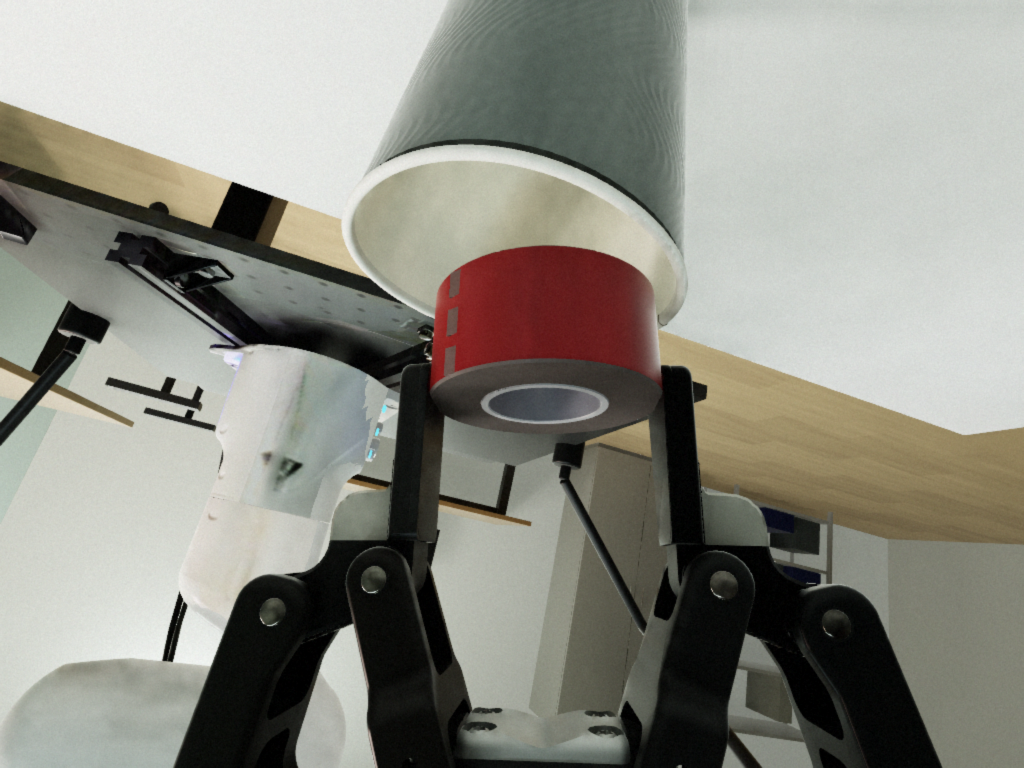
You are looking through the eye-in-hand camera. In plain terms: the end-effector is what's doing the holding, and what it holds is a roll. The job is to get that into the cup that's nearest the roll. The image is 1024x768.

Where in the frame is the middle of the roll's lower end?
(543, 307)
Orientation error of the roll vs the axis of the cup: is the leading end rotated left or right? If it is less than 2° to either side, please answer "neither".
Left
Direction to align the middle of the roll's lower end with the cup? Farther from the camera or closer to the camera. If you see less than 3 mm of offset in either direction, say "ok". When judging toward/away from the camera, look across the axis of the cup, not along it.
Farther
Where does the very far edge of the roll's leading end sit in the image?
(531, 350)
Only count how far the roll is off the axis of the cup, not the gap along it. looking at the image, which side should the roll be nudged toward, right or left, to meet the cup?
left
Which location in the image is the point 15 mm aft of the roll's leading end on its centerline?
(543, 363)
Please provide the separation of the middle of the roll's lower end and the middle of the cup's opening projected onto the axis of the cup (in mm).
9
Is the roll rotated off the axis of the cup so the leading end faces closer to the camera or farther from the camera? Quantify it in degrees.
3° farther
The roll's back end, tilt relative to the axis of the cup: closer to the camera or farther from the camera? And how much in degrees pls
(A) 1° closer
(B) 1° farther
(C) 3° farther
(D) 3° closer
D
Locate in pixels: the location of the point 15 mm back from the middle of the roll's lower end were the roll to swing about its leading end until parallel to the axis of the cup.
(531, 363)
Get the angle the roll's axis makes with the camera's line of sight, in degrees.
62
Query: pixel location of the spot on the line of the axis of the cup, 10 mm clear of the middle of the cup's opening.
(502, 311)
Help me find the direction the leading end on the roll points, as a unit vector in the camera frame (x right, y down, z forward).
[0.02, -0.94, 0.34]
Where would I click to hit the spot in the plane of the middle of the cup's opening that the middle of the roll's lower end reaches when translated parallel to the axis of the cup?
(549, 276)
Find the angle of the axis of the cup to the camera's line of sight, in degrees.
61
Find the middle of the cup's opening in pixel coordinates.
(510, 277)
